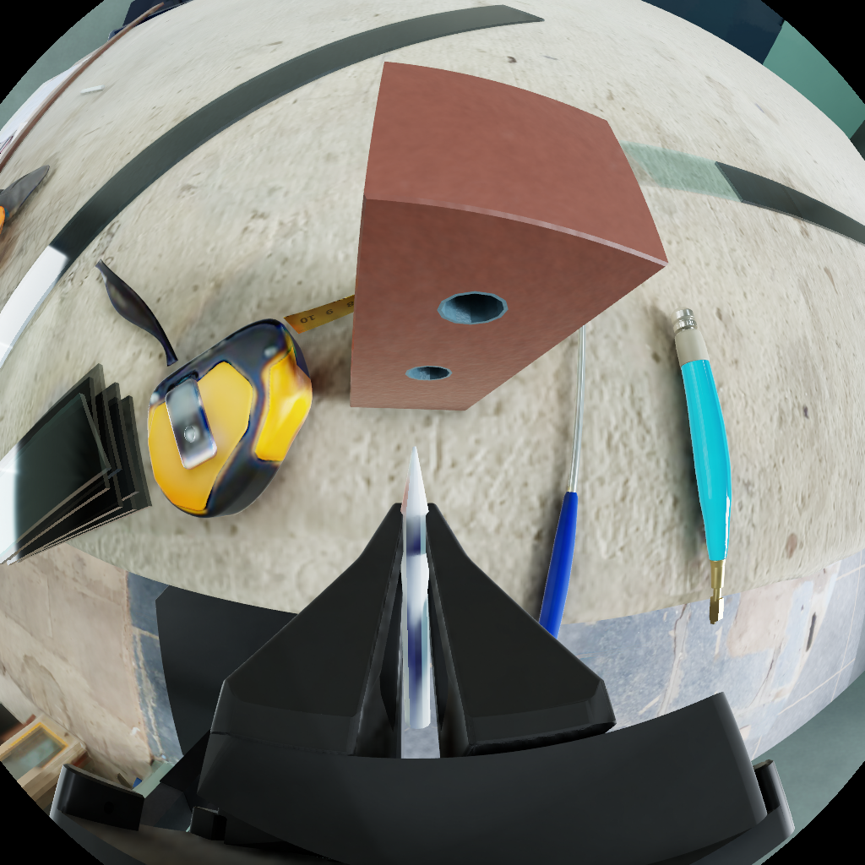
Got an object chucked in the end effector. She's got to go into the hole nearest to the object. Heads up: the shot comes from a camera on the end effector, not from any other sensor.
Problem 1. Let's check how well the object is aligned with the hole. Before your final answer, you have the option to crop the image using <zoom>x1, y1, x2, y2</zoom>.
<zoom>260, 280, 520, 540</zoom>
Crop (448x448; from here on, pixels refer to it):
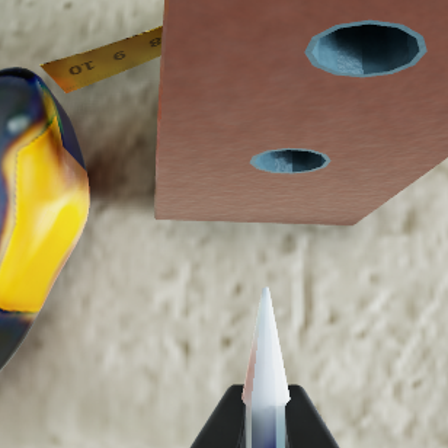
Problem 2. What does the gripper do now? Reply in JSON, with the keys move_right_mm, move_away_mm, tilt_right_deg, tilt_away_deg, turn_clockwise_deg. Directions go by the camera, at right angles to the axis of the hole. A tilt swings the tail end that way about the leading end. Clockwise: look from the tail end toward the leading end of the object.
{"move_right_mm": 4.4, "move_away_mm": 7.4, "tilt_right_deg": 1, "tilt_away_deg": 0, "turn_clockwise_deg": 0}
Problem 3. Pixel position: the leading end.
[265, 287]
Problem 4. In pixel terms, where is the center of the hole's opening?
[290, 161]
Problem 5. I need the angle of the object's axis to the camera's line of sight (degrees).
83 deg
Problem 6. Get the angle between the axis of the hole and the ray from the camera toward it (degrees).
72 deg
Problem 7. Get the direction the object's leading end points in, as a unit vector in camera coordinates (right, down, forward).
[-0.01, -0.99, 0.16]
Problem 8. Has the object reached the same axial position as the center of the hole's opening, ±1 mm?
no
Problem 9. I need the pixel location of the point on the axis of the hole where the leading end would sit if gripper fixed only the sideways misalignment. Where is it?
[292, 292]
